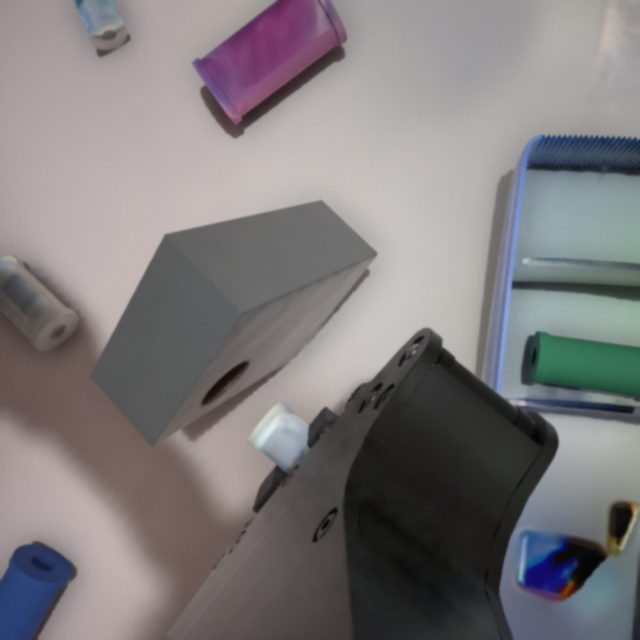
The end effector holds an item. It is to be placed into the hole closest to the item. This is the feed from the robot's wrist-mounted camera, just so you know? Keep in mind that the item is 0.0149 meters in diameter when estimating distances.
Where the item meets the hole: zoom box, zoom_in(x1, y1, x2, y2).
zoom_in(170, 300, 340, 470)
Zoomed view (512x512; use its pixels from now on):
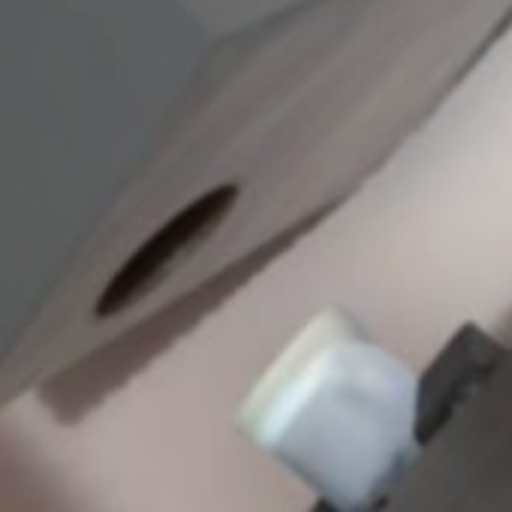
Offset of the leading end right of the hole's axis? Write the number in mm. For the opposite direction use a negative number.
+0.7
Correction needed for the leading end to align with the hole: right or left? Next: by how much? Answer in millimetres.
Left, 0.7 mm
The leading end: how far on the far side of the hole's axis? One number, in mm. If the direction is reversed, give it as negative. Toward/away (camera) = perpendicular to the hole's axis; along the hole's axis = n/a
+1.5
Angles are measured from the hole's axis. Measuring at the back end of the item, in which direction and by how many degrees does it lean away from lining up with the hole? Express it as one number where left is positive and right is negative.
-6.2°
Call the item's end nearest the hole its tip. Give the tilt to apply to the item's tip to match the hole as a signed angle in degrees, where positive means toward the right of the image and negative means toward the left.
+6.2°
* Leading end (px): (286, 365)
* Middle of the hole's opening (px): (167, 250)
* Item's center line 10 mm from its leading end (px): (368, 435)
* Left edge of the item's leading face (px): (232, 429)
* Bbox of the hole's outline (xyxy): [95, 184, 238, 317]
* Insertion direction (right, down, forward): [-0.70, -0.69, 0.18]
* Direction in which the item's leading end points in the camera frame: [-0.77, -0.61, 0.16]
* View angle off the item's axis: 82.7 degrees
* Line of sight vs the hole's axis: 77.9 degrees
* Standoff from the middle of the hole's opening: 15.3 mm
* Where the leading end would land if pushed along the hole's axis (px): (175, 248)
